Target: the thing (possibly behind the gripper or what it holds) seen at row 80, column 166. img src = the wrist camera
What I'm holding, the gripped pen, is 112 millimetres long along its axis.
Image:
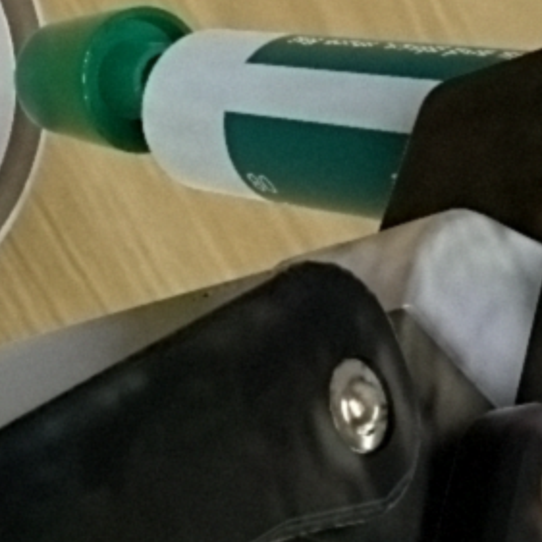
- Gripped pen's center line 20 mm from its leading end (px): (308, 121)
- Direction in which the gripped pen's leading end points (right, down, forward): [-0.47, -0.05, 0.88]
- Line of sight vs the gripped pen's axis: 31 deg
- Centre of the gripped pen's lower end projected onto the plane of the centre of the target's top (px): (119, 103)

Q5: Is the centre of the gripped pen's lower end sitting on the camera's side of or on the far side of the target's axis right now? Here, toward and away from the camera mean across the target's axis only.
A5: Camera's side

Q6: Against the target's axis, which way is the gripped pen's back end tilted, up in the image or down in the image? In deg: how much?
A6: 2 deg down

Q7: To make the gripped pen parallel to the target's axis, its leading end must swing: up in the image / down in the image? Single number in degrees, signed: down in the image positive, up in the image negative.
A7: 2

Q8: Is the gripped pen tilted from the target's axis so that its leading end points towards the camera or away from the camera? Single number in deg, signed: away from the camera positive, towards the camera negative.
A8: 1

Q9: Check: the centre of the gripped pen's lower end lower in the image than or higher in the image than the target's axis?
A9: Lower

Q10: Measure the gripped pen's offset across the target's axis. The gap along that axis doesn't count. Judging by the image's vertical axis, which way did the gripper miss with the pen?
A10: Down
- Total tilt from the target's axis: 2 deg
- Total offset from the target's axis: 7 mm
